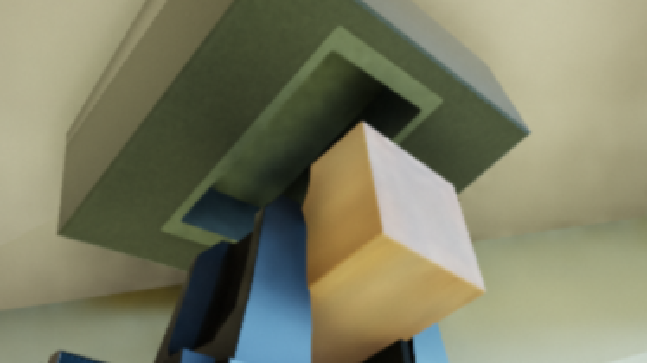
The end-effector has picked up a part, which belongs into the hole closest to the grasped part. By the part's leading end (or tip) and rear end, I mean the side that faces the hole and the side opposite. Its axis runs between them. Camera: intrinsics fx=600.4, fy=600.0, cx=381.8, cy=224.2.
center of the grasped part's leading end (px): [315, 230]
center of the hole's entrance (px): [298, 166]
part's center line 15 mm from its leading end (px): [320, 282]
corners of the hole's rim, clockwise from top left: [332, 49], [422, 110], [273, 253], [179, 221]
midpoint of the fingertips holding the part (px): [323, 256]
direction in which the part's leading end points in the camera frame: [-0.14, -0.75, 0.65]
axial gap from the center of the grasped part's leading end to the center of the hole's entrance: 21.8 mm
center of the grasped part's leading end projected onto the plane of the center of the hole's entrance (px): [299, 166]
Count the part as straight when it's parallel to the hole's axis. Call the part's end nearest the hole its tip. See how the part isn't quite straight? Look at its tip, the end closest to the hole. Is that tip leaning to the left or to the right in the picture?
Right
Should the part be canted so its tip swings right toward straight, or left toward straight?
Left
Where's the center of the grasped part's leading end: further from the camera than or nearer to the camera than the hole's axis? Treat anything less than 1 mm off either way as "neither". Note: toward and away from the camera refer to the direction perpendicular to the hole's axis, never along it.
neither
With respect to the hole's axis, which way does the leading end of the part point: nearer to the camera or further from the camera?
further
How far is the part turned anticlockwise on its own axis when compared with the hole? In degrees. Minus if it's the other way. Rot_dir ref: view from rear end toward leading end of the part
-2
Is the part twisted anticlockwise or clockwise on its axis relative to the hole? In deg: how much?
2° clockwise
